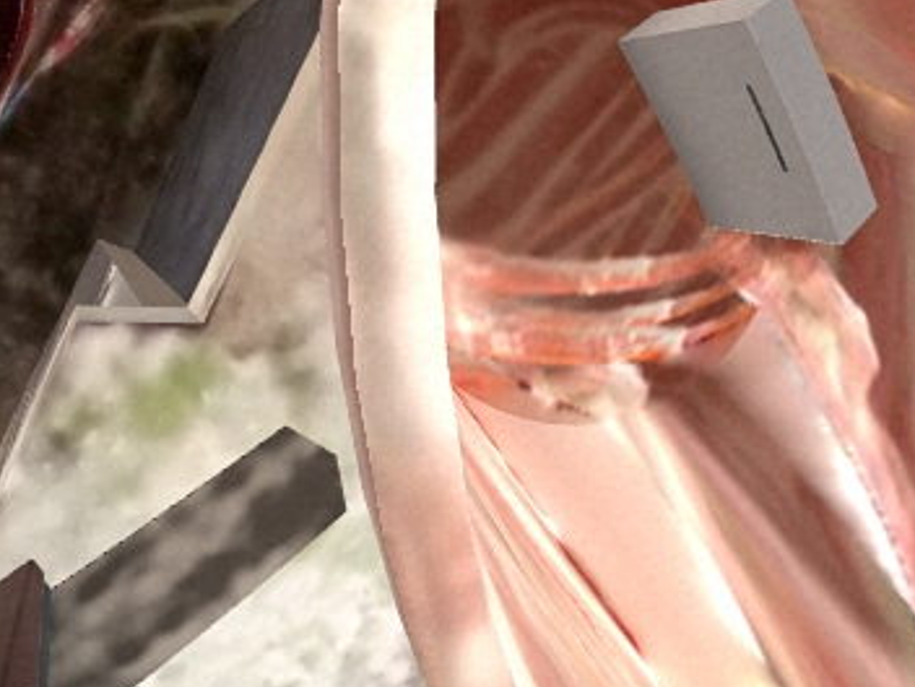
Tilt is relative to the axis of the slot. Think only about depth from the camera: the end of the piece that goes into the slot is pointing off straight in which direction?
Away from the camera
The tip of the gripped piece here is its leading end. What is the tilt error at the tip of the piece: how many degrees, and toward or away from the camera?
5° away from the camera
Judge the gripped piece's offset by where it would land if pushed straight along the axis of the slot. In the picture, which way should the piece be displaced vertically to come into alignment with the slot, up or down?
Down
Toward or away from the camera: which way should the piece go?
Away from the camera
